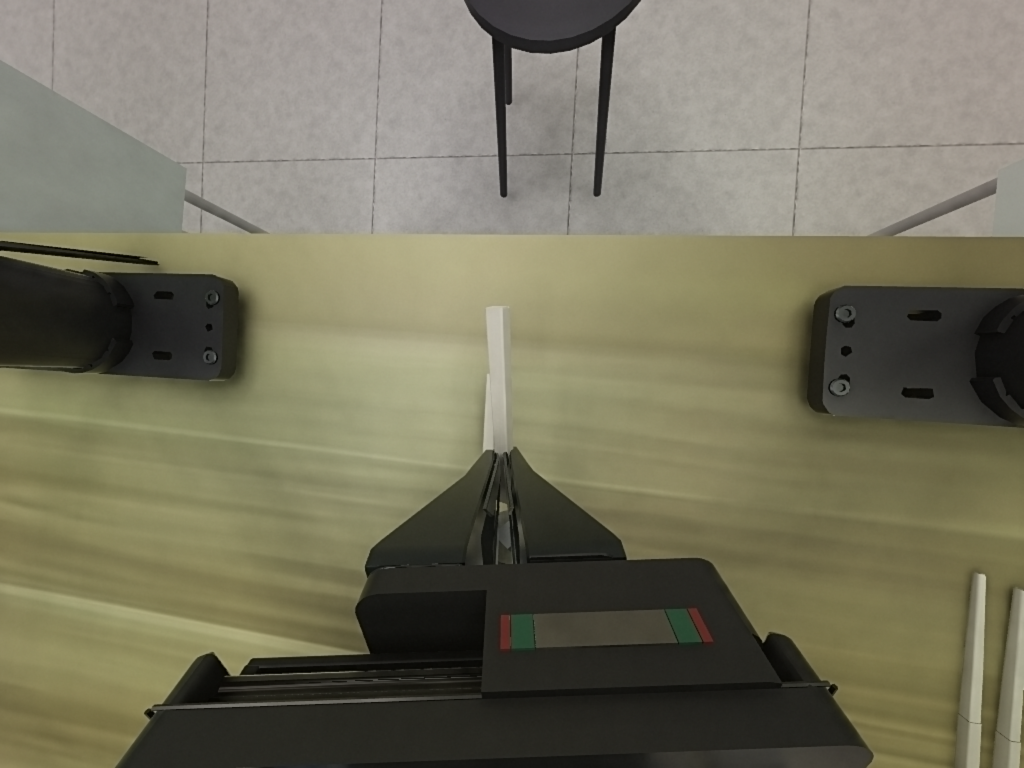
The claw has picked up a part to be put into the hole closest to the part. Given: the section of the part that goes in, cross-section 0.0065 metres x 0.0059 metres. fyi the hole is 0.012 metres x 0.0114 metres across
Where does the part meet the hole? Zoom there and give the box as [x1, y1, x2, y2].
[430, 440, 570, 580]
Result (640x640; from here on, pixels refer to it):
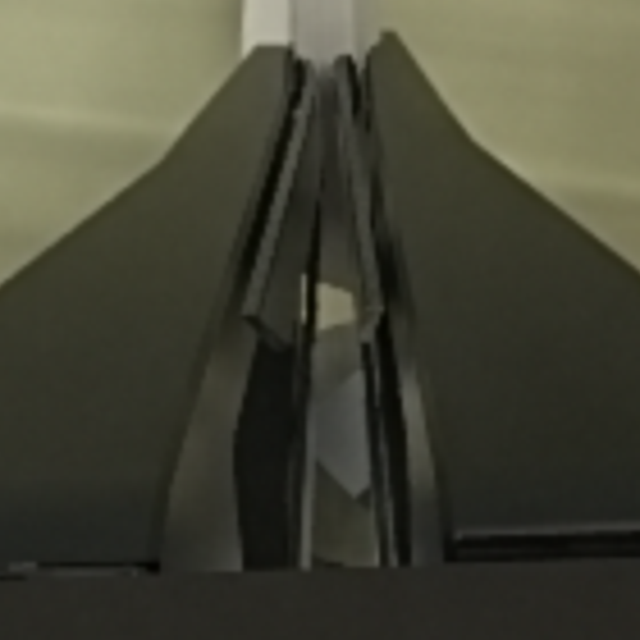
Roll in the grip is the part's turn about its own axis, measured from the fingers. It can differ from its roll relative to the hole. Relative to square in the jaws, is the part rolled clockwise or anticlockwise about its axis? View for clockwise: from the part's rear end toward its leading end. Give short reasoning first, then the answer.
Across its leading end, its midline runs from (320, 263) to (375, 281)
Square in the fingers, that would run from (316, 273) to (379, 271)
So it's rolled about 28° clockwise
Final answer: clockwise
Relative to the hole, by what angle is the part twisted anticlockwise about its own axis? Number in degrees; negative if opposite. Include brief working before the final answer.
Across its leading end, its midline runs from (320, 263) to (375, 281)
Matched to the hole, that would run from (327, 257) to (369, 287)
So it's rolled about 19° anticlockwise
Final answer: 19
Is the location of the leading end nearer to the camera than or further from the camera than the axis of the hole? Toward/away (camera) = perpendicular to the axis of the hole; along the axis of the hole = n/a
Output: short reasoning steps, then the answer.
Leading end at (348, 272), hole at (373, 434)
Gap along the axis ≈ 10.5 mm
Pushed straight in, it lands at (351, 336)
Its miss has a component of 98.6 px further from the camera
Scale that way ≈ 9.13 px/mm
Offset = 98.6 / 9.13 = 10.8 mm
Final answer: further
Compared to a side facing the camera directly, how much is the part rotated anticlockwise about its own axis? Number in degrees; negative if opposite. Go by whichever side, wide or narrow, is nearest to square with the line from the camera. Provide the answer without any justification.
-30
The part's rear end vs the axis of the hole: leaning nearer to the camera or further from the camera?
further
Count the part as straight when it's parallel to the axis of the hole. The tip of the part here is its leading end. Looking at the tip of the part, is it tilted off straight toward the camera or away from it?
Toward
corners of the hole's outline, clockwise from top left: (289, 431), (373, 357), (458, 437), (374, 518)
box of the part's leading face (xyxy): [306, 246, 388, 299]
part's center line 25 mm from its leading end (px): (338, 53)
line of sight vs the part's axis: 51 degrees
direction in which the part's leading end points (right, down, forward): [0.03, 0.94, 0.33]
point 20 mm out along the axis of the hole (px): (369, 306)
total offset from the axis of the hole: 11.0 mm
